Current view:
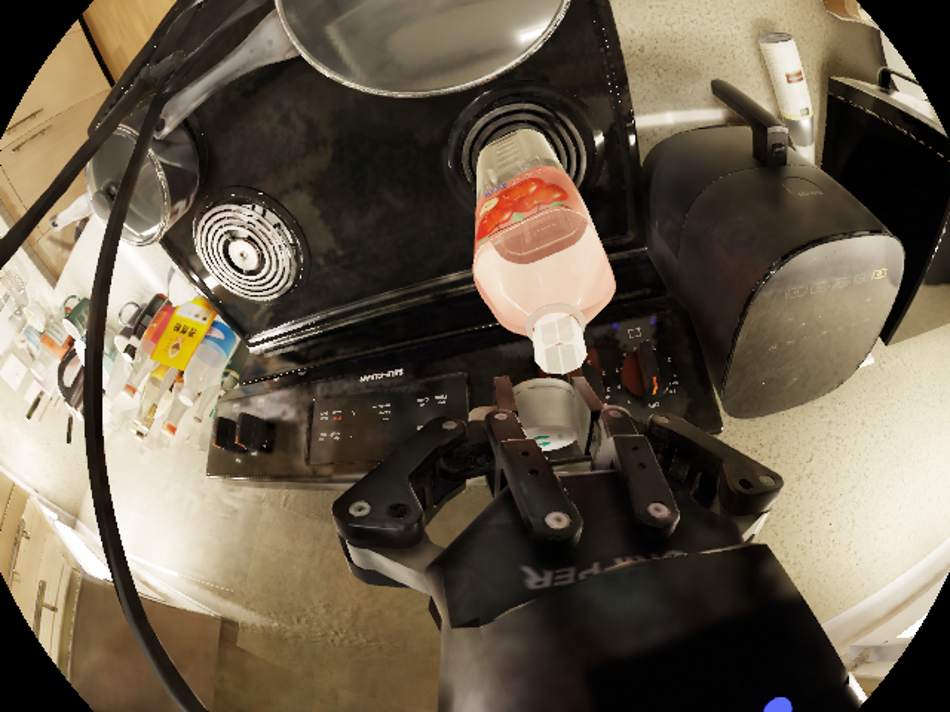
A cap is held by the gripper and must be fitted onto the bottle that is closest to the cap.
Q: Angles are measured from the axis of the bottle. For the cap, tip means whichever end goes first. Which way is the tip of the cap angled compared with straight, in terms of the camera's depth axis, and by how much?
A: Toward the camera, 6°

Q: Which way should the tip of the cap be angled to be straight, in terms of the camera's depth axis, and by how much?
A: Away from the camera, 6°

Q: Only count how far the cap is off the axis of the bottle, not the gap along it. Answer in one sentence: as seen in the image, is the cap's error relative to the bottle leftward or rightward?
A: Its error is leftward.
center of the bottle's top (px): x=561, y=358
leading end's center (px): x=540, y=394
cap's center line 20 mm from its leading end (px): x=544, y=433
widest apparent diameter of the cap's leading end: 66 px
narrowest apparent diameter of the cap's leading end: 32 px
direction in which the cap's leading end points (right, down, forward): [0.00, -0.82, 0.58]
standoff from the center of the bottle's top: 20.1 mm
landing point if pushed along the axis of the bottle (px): x=537, y=361
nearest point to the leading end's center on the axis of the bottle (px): x=566, y=391
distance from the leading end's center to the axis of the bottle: 12.2 mm
